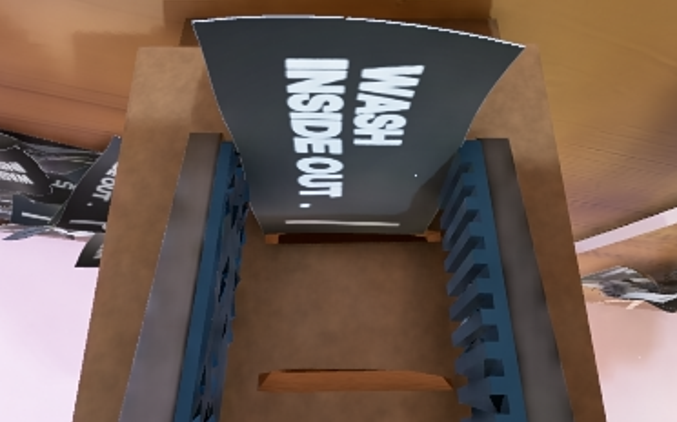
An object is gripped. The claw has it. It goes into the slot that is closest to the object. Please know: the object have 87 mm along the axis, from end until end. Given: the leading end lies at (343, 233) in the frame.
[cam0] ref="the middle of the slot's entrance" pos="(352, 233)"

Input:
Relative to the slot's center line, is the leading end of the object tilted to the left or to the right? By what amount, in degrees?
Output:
Left, 2°
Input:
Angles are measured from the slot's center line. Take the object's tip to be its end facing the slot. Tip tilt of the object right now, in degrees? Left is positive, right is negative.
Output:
+2°
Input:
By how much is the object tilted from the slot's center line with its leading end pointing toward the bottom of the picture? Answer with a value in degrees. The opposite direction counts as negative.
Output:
12
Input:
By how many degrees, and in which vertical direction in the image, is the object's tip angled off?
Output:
12° down
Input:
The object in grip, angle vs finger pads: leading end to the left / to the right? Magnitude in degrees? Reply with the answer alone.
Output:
0°
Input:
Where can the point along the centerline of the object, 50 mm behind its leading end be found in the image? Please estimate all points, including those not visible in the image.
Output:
(347, 151)
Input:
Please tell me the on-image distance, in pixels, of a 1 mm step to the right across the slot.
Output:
4.0
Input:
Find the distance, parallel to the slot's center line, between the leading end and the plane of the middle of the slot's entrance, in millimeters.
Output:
Hard to tell from nearly end-on: roughly 0 to 3 mm. A look from the side would settle it.
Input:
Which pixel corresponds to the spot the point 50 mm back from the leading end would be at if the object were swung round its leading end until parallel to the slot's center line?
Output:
(340, 215)
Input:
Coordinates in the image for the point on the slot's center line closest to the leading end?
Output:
(352, 233)
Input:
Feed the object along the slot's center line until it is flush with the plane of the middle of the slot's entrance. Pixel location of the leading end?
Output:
(343, 233)
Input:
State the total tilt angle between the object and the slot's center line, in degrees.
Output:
12°
